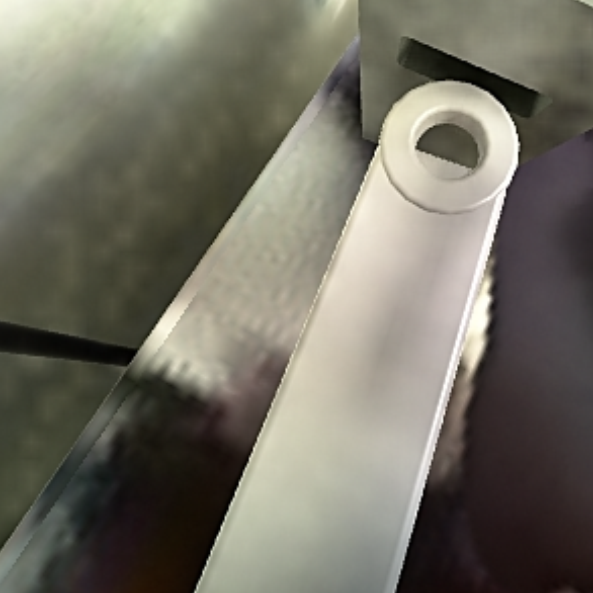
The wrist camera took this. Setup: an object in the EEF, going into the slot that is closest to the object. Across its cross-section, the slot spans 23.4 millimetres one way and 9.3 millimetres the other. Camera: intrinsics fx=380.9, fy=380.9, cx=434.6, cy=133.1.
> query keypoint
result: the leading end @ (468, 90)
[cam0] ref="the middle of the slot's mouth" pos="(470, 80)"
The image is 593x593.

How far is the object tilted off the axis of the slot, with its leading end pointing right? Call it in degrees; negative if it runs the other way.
-1.0

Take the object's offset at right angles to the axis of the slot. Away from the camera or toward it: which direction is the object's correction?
Toward the camera.

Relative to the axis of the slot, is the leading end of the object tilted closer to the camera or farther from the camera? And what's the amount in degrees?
Farther, 0.1 degrees

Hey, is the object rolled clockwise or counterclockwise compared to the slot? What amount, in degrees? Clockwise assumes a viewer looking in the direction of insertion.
Counterclockwise, 7.9 degrees

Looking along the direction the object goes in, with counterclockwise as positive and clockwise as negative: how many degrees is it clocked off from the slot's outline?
7.9°

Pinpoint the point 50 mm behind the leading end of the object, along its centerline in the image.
(337, 465)

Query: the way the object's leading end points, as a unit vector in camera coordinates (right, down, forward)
[0.33, -0.89, 0.32]

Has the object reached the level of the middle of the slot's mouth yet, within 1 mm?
Yes

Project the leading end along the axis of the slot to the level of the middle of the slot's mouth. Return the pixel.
(469, 87)

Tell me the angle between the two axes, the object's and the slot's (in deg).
1.0 degrees
